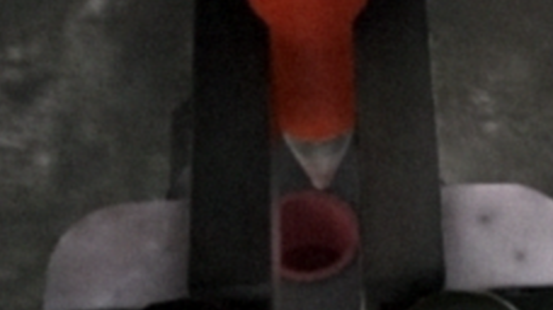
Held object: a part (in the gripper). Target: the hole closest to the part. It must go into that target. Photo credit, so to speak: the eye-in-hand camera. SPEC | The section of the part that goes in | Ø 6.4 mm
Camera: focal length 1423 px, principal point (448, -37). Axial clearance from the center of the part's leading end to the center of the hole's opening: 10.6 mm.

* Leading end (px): (322, 184)
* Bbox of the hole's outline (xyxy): [263, 197, 351, 272]
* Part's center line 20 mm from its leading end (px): (316, 103)
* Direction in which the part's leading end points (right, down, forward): [-0.04, 0.57, 0.82]
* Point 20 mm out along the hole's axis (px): (301, 139)
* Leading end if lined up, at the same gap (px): (304, 186)
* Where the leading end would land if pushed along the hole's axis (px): (324, 232)
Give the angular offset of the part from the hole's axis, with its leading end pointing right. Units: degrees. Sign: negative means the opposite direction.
0.6
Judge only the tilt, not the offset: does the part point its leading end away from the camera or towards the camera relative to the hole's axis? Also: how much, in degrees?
8.4 degrees away
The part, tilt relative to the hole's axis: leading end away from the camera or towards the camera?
Away
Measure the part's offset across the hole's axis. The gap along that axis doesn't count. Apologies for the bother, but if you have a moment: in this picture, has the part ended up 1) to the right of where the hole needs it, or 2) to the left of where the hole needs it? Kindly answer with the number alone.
1
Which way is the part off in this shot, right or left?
It's off to the right.
